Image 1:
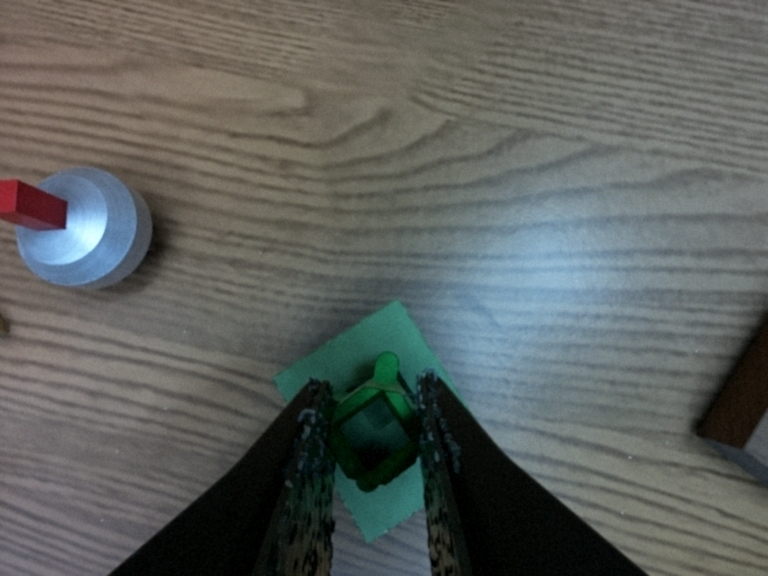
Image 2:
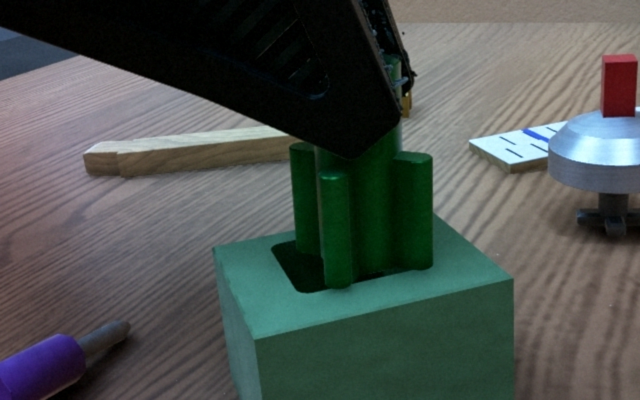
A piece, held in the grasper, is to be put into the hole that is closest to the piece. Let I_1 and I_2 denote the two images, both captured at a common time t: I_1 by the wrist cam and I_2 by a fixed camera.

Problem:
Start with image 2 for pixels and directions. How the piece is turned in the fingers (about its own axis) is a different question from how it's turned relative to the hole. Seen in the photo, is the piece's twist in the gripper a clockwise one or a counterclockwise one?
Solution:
It's a counterclockwise twist.

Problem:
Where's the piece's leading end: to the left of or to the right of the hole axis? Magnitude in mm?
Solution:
right, 5 mm

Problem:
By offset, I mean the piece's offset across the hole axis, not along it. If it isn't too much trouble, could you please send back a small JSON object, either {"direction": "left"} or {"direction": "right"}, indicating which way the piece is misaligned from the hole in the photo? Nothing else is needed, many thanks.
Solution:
{"direction": "right"}

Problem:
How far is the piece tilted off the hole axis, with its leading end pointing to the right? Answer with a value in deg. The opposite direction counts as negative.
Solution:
-2

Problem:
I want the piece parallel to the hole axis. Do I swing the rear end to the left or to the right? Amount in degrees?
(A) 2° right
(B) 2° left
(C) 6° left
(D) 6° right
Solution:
B

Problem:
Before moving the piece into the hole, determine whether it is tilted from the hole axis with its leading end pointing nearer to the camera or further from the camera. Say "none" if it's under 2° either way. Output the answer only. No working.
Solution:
none

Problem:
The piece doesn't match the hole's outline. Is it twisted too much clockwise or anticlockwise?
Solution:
anticlockwise

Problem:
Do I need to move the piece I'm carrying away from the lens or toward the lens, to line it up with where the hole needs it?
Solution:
I need to move it away from the lens.

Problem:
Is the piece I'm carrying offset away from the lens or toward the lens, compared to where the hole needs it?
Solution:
It's offset toward the lens.
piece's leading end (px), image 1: (380, 407)
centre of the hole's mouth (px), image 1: (378, 425)
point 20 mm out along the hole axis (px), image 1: (375, 440)
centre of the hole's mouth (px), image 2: (341, 256)
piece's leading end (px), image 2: (362, 256)
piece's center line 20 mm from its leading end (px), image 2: (359, 176)
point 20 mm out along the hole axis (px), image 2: (334, 177)
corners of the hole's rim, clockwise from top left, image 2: (267, 245), (376, 222), (422, 268), (299, 296)
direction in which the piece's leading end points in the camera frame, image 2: [0.06, 0.92, 0.38]
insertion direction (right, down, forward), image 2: [0.09, 0.92, 0.37]
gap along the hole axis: 1 mm
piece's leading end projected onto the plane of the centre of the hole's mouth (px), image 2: (363, 258)
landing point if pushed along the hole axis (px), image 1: (380, 407)
